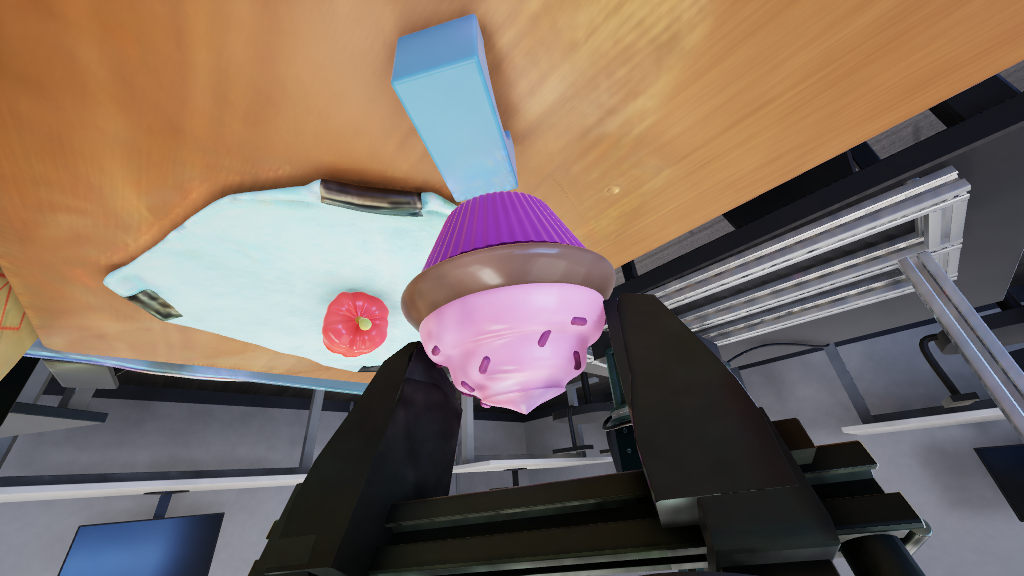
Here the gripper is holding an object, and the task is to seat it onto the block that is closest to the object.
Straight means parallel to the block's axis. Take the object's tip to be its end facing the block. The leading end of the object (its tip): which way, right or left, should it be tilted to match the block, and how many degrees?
Right, 4°
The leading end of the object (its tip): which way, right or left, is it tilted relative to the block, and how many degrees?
Left, 4°
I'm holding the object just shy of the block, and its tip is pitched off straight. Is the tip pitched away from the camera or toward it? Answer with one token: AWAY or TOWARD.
TOWARD
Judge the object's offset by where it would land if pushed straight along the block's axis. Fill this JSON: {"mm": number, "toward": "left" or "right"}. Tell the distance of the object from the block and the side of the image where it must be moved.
{"mm": 10, "toward": "left"}
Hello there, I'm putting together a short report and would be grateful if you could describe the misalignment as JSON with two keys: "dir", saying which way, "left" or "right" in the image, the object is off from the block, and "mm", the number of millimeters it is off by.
{"dir": "right", "mm": 10}
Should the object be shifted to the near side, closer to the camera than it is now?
No
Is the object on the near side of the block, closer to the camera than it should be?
Yes
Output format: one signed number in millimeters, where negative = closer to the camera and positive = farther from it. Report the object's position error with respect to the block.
-16
